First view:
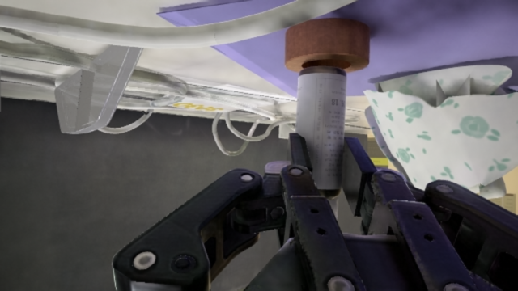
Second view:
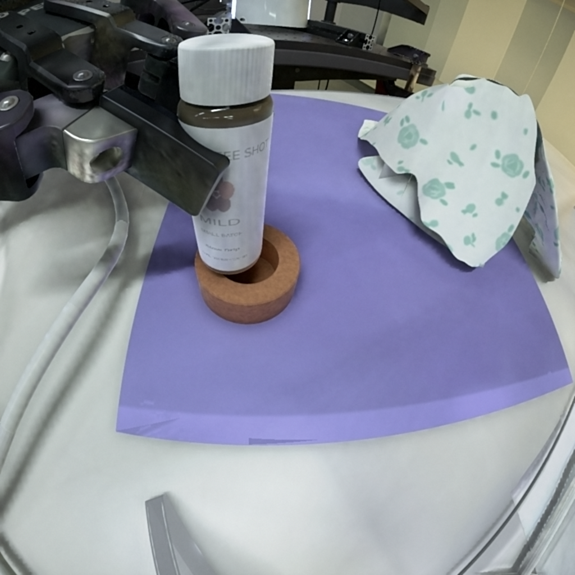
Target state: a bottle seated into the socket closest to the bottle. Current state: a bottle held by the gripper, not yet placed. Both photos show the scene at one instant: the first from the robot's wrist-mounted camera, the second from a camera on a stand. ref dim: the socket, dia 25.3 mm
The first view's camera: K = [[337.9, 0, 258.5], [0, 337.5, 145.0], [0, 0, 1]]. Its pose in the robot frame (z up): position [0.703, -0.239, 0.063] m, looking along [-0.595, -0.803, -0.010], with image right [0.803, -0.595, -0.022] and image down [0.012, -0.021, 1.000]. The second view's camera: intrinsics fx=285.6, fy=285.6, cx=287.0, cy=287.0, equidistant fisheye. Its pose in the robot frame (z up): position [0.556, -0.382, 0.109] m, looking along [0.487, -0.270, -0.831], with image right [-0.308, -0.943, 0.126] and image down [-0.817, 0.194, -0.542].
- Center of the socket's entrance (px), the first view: [325, 65]
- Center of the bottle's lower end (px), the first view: [322, 70]
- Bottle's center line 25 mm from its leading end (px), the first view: [320, 120]
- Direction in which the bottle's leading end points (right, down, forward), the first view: [0.05, -1.00, 0.01]
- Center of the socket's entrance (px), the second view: [247, 257]
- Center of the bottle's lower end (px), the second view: [230, 251]
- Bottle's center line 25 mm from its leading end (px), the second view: [227, 203]
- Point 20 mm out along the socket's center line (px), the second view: [248, 221]
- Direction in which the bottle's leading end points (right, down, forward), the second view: [-0.12, 0.52, 0.85]
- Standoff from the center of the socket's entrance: 4.2 mm
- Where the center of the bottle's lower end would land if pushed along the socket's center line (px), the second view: [231, 257]
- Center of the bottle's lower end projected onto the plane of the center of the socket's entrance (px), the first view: [322, 62]
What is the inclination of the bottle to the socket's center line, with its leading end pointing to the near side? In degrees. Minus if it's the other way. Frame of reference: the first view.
0
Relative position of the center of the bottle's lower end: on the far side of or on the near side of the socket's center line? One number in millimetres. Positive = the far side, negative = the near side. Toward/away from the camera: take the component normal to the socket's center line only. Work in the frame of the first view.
-6.5
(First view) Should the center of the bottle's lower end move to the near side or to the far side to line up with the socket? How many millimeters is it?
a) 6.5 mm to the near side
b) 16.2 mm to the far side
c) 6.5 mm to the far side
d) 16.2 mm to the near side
c
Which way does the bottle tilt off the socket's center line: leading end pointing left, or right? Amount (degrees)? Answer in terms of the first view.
2° right
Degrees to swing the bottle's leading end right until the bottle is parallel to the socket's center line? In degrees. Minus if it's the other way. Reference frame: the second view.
-1
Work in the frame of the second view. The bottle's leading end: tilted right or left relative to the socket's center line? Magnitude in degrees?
1° right
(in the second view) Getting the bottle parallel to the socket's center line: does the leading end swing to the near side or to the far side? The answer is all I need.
Near side
